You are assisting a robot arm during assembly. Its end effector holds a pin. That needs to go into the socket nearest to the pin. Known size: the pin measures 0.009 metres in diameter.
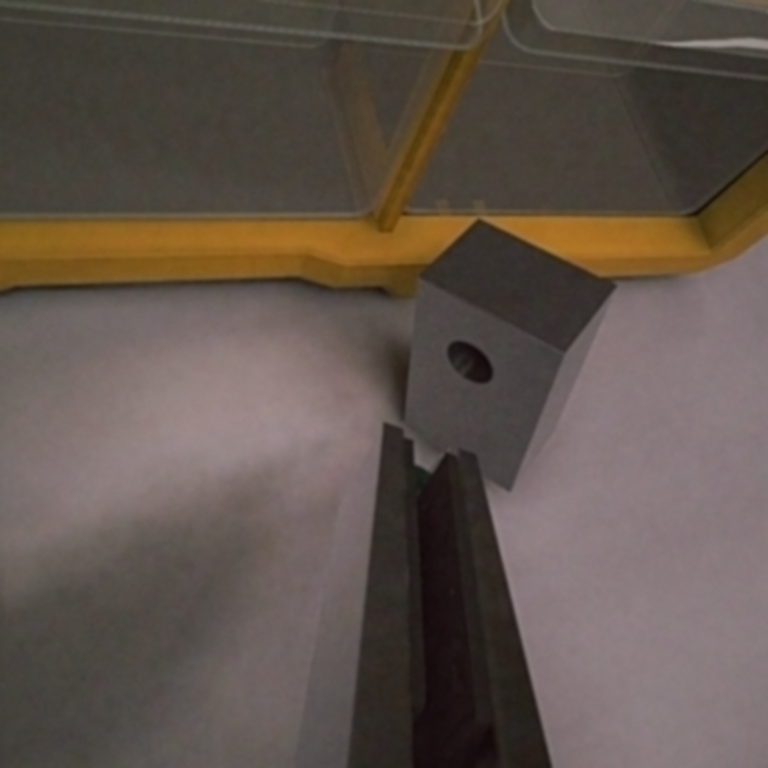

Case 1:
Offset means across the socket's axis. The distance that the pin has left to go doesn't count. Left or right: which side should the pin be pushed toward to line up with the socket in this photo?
left

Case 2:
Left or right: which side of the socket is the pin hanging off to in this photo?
right

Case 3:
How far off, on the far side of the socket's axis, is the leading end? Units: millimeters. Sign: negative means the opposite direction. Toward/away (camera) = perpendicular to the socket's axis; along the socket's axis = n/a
-3

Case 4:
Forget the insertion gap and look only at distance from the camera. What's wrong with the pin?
Too close to the camera.

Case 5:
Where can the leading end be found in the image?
[450, 447]

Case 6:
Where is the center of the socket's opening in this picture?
[469, 362]

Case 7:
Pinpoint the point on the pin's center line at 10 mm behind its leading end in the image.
[422, 481]

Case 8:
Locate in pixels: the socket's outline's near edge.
[480, 349]

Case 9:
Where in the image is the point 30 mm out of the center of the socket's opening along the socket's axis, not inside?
[392, 450]

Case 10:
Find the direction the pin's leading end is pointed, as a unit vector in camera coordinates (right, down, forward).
[0.61, -0.63, 0.48]

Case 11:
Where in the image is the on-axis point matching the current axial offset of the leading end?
[413, 426]

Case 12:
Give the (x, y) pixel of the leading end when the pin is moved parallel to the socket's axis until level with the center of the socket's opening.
[505, 380]
